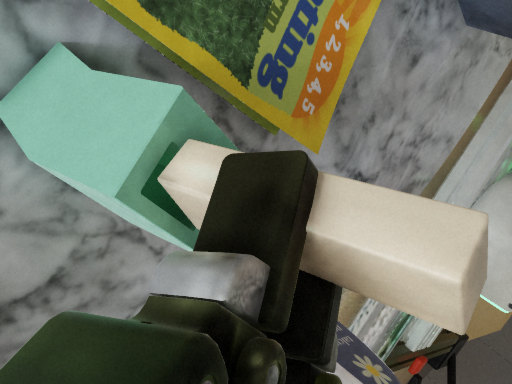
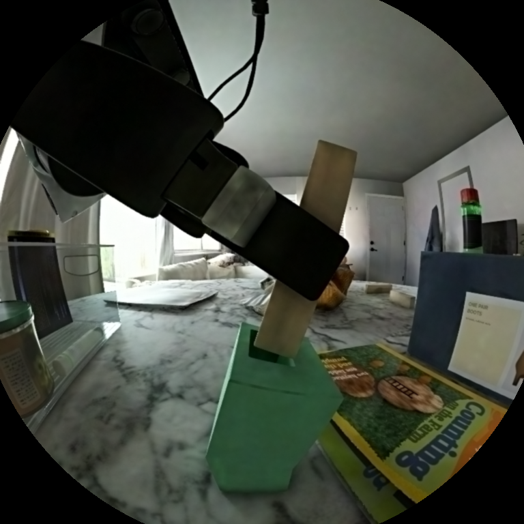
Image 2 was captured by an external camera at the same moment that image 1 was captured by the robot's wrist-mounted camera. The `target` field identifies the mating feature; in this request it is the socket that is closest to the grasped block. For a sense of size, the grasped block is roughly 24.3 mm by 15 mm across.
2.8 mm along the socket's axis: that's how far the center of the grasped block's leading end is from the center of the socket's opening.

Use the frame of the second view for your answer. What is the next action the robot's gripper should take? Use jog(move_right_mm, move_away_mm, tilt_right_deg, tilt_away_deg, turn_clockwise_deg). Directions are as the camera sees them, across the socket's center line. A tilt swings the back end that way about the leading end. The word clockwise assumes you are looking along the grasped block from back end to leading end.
jog(-1.7, -0.8, -2, 1, -10)
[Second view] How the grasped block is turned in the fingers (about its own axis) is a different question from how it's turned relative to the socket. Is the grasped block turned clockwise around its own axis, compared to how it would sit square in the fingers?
yes
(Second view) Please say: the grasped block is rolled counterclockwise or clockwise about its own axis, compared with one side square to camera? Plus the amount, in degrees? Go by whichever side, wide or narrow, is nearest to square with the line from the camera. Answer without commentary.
4° counterclockwise
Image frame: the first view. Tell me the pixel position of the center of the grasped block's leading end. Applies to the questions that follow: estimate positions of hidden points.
(192, 185)
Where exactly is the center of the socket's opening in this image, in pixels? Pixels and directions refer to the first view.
(183, 188)
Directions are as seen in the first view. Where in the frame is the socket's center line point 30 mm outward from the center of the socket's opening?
(263, 218)
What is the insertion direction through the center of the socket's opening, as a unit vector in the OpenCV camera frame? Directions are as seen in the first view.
[-0.76, -0.25, 0.59]
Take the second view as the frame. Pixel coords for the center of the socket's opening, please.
(270, 345)
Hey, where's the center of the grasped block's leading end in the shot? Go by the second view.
(276, 340)
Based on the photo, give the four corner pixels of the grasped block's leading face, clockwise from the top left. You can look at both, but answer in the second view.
(262, 325), (294, 335), (294, 360), (252, 346)
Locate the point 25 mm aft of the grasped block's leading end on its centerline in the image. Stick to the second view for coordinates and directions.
(297, 281)
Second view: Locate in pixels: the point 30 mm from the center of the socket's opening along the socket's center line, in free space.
(293, 273)
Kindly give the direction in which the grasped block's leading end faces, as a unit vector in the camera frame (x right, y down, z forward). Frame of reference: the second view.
[-0.31, 0.95, 0.04]
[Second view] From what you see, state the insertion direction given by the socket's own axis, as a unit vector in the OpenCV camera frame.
[-0.28, 0.96, 0.03]
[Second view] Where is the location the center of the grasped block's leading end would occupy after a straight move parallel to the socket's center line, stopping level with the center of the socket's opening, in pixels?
(274, 346)
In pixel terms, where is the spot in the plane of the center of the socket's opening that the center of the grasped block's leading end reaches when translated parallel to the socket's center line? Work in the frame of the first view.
(185, 182)
